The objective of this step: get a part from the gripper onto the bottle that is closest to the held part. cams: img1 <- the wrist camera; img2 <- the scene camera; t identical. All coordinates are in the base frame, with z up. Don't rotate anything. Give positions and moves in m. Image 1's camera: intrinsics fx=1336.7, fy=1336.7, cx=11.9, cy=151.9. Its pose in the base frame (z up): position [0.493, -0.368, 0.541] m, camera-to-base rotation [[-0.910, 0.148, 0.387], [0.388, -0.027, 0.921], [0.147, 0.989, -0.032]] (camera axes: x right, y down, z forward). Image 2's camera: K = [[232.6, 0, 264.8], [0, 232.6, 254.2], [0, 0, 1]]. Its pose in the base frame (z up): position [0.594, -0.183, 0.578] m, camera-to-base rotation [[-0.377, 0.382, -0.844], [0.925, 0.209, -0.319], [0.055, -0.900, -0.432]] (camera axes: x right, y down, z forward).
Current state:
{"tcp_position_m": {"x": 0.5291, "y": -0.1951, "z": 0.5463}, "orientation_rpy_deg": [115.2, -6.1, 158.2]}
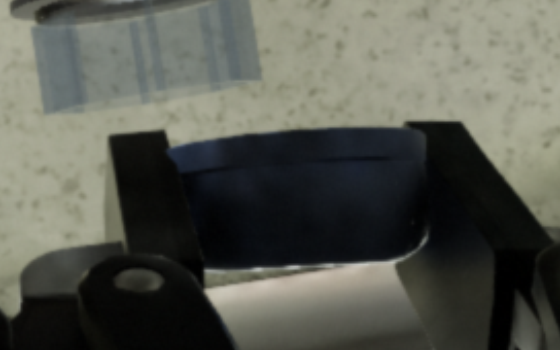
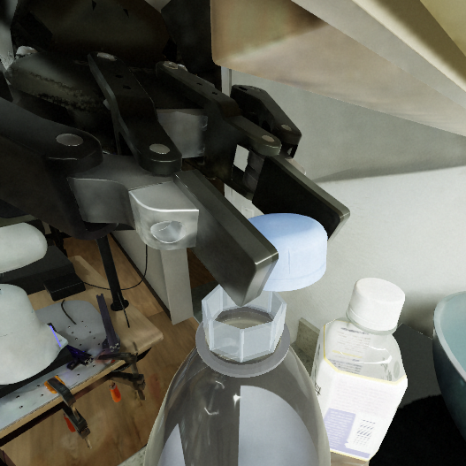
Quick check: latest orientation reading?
[115.2, -6.1, 158.2]
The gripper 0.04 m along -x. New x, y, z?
{"x": 0.4891, "y": -0.1951, "z": 0.5463}
